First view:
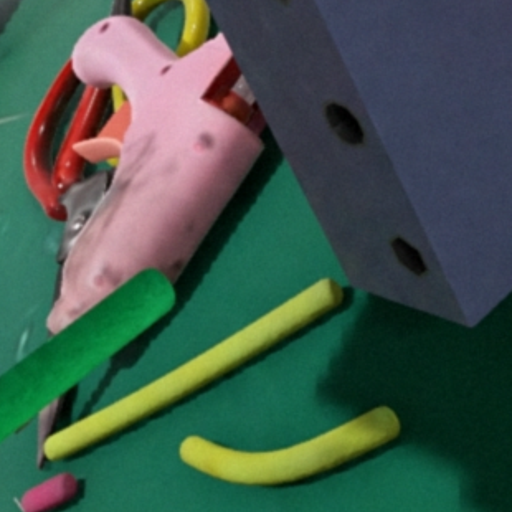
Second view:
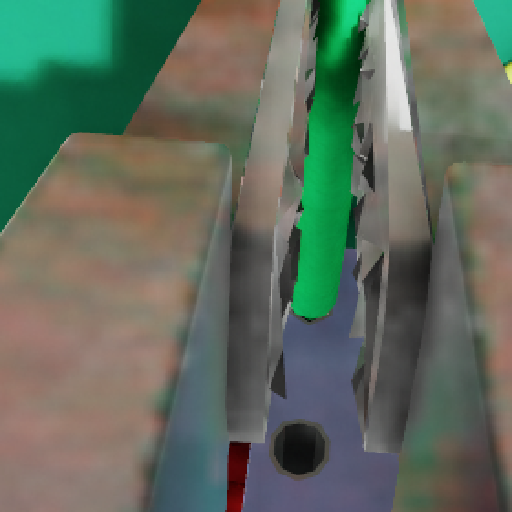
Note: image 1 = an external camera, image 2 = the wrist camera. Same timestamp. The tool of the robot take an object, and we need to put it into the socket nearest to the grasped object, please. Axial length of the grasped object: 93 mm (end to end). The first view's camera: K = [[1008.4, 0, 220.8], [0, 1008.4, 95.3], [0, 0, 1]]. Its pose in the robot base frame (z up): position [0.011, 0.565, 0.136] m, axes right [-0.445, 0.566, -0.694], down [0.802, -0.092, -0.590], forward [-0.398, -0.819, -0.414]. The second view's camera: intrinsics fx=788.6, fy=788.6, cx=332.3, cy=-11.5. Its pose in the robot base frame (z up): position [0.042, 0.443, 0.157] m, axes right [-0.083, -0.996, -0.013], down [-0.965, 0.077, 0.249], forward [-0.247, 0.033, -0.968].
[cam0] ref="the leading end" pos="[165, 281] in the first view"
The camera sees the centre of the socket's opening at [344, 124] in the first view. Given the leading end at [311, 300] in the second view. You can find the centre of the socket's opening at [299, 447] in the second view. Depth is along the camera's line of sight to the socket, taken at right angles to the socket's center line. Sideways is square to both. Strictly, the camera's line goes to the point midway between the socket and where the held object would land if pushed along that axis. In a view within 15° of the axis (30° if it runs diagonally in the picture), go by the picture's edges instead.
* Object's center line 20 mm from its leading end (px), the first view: [39, 380]
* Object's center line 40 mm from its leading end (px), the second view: [329, 57]
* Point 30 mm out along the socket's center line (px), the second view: [310, 337]
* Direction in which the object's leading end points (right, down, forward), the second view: [-0.06, 0.80, 0.59]
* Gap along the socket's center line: 34 mm
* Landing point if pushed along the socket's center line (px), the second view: [299, 432]
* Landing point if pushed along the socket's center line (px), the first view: [351, 137]
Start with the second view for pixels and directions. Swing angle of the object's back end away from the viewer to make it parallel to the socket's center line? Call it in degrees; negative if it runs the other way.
0
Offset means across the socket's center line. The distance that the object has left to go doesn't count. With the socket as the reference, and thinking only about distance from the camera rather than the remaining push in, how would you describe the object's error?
Further from the camera than the target
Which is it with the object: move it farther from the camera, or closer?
Move it closer to the camera, 2 mm.
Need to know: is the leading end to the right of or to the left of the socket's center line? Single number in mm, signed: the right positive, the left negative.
0
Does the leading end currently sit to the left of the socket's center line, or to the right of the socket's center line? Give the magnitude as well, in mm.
0 mm
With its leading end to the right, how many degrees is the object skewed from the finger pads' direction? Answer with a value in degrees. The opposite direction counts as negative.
0
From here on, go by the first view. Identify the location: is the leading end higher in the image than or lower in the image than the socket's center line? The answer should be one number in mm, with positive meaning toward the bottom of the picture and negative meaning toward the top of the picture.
2
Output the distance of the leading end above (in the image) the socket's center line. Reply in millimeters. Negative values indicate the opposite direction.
-2
